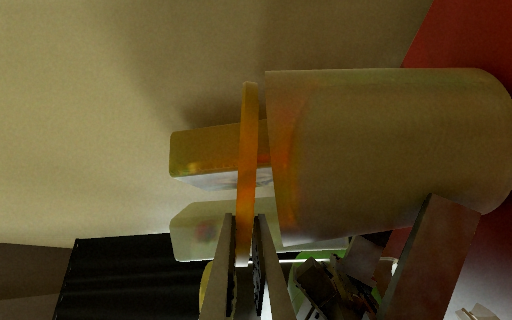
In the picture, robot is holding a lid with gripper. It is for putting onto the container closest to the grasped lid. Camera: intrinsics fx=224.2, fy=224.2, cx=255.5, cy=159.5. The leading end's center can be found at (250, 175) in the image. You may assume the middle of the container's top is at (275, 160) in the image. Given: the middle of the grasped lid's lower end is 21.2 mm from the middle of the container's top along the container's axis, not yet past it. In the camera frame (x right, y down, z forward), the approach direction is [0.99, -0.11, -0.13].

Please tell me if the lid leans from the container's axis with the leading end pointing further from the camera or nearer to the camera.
Further
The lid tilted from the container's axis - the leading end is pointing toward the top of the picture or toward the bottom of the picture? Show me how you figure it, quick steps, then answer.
Leading end at (250, 175)
10 mm back along its center line: (237, 174)
If it were straight, that would be at (238, 176)
The difference has a component of 1.9 px toward the top of the picture
At about 1.25 px/mm, that's 1.9 / 1.25 = 1.5 mm
Its tail end leans asin(1.5 / 10) = 9° that way, so its leading end points toward the bottom of the picture
=> Down
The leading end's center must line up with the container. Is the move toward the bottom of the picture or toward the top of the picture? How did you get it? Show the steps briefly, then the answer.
Leading end at (250, 175), container at (275, 160)
Gap along the axis ≈ 21.2 mm
Pushed straight on, it lands at (276, 172)
Its miss has a component of 11.7 px toward the bottom of the picture
Scale that way ≈ 1.27 px/mm
Offset = 11.7 / 1.27 = 9.2 mm
=> Up
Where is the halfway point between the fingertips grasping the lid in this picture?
(243, 232)
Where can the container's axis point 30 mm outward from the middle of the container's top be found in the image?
(238, 164)
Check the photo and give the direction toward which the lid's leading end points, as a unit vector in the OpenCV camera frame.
[1.00, 0.05, 0.07]
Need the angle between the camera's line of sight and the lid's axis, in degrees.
87°
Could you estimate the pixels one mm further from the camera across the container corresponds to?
0.1
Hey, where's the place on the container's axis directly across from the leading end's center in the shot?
(249, 163)
